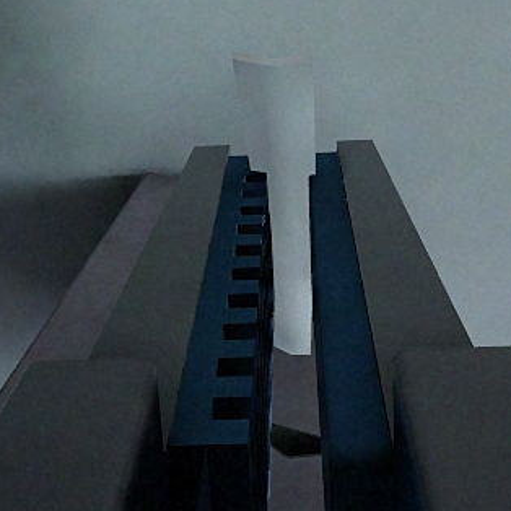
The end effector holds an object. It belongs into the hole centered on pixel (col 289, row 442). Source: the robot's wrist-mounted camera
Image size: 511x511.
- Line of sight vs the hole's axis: 35°
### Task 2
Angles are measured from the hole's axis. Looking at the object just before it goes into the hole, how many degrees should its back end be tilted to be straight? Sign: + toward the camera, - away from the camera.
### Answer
-13°
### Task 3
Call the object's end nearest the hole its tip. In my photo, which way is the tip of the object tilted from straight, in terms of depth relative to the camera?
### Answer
Away from the camera
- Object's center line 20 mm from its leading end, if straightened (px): [296, 225]
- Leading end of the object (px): [290, 348]
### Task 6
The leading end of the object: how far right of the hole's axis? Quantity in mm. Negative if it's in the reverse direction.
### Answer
-0.4
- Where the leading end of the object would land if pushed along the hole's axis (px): [288, 389]
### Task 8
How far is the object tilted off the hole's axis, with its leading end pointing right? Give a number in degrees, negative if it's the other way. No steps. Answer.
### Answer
3
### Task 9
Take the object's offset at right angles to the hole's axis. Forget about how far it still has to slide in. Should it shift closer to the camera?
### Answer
Yes
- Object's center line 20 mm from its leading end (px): [283, 257]
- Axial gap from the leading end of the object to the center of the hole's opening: 7.7 mm
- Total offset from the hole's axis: 7.6 mm
